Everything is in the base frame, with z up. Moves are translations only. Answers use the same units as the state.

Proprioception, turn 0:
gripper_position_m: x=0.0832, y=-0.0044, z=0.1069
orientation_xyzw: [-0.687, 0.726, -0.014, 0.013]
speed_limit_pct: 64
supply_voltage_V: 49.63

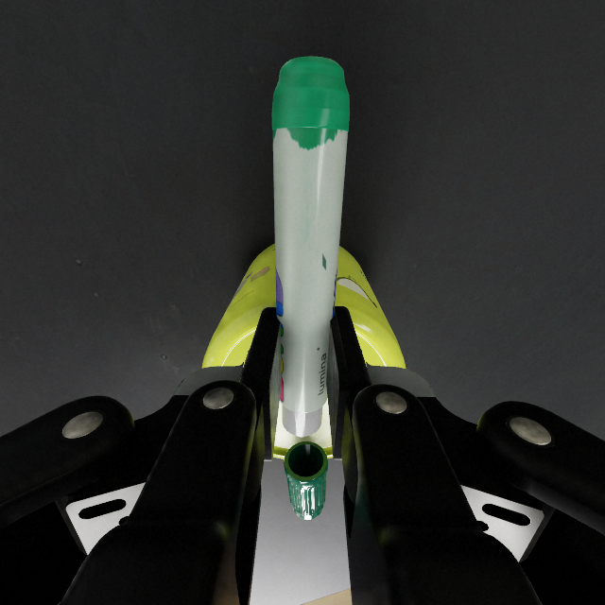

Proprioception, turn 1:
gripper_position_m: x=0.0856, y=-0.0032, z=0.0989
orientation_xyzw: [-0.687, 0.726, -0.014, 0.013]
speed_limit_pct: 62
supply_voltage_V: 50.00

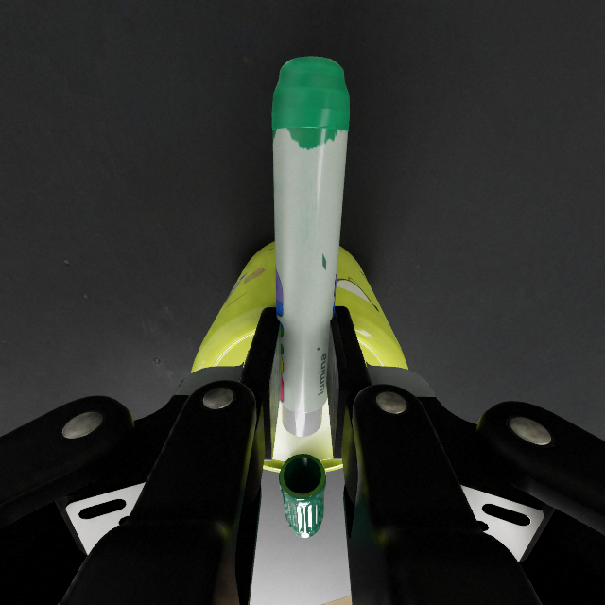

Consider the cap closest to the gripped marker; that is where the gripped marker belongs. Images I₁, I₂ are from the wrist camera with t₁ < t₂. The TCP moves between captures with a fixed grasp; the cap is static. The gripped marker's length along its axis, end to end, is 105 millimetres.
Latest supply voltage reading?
50.00 V
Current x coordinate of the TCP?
0.0856
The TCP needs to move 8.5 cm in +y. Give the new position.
x=0.0856, y=0.0818, z=0.0989
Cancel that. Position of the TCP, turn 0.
x=0.0832, y=-0.0044, z=0.1069
